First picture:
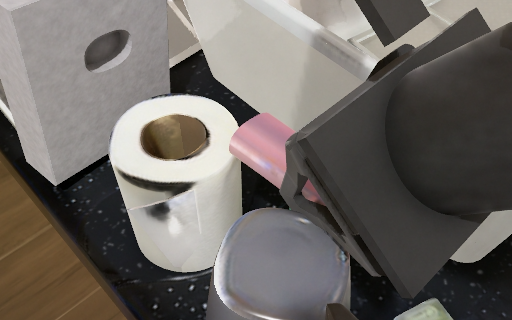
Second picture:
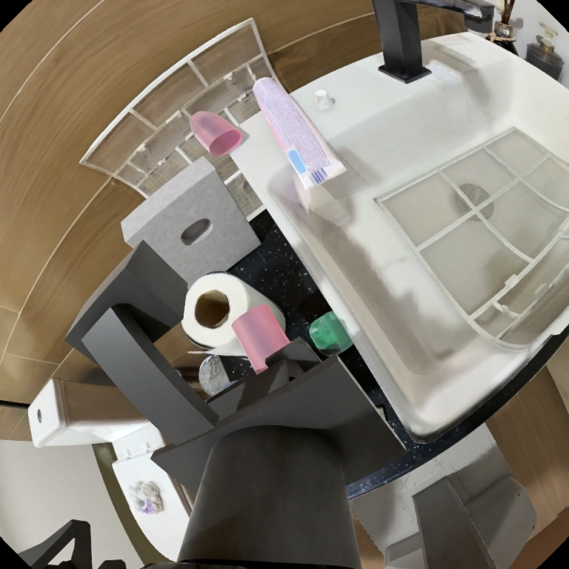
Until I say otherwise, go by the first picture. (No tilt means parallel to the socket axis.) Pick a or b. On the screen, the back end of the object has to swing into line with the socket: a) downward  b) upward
b
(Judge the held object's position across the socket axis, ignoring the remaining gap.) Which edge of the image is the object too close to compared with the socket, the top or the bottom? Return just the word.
top
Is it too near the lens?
Yes
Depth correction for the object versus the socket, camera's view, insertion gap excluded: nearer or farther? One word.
farther
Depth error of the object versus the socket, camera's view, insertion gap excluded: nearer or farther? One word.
nearer
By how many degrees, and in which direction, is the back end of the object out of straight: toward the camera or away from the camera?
2.3°, toward the camera
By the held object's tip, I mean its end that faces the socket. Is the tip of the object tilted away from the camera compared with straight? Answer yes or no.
yes
